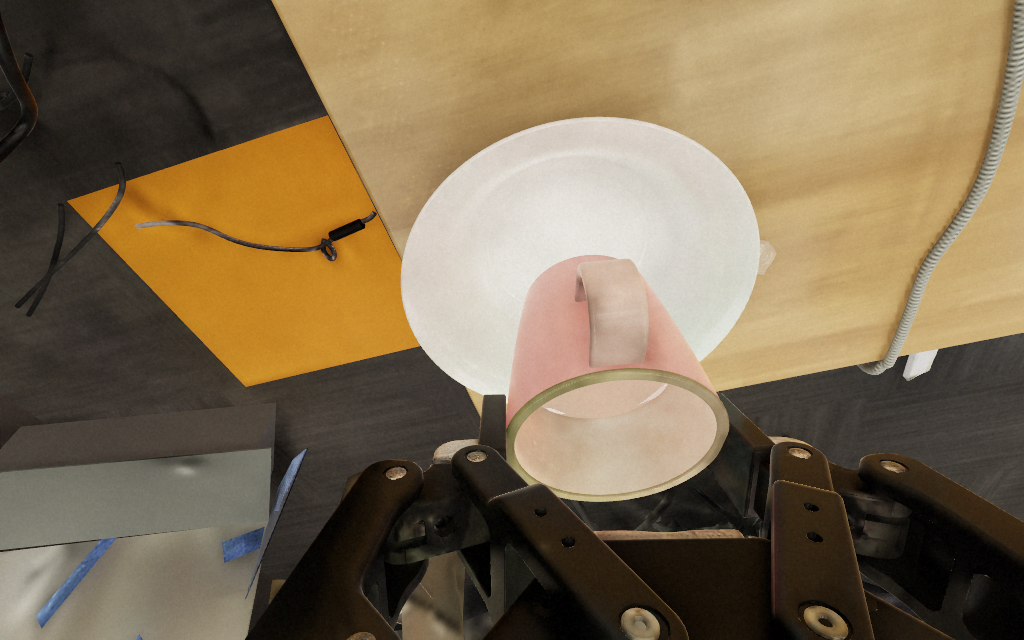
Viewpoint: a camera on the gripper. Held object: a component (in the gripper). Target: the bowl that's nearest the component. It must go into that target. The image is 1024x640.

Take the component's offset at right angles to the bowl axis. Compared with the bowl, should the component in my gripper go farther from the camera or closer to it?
It should go farther from the camera.

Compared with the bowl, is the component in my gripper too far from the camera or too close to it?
It's too close to the camera.

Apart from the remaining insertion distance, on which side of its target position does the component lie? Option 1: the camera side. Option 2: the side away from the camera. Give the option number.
1
